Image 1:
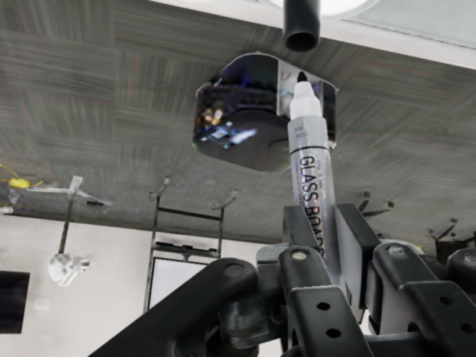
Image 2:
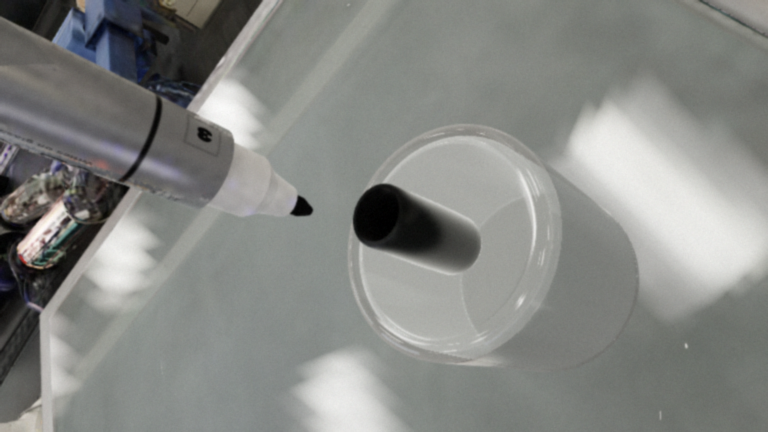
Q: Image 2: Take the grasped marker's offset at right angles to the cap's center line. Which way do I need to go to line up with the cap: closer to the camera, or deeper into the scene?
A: Closer to the camera.
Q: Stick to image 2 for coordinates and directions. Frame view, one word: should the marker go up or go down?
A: up
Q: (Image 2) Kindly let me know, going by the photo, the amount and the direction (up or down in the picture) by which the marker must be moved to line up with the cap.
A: Up, 5 mm
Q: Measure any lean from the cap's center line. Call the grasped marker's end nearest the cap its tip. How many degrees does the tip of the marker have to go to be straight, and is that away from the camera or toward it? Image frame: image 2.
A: 5°, away from the camera
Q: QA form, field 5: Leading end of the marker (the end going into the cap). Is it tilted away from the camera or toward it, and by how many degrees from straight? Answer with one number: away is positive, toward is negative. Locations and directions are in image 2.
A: -5°
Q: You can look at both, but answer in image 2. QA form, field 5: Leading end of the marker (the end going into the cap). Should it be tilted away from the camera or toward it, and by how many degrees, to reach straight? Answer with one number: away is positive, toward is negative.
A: 5°
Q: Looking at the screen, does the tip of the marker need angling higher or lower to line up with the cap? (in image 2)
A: Higher
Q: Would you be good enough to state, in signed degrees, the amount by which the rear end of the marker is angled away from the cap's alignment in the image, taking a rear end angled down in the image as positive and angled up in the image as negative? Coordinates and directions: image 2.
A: -3°
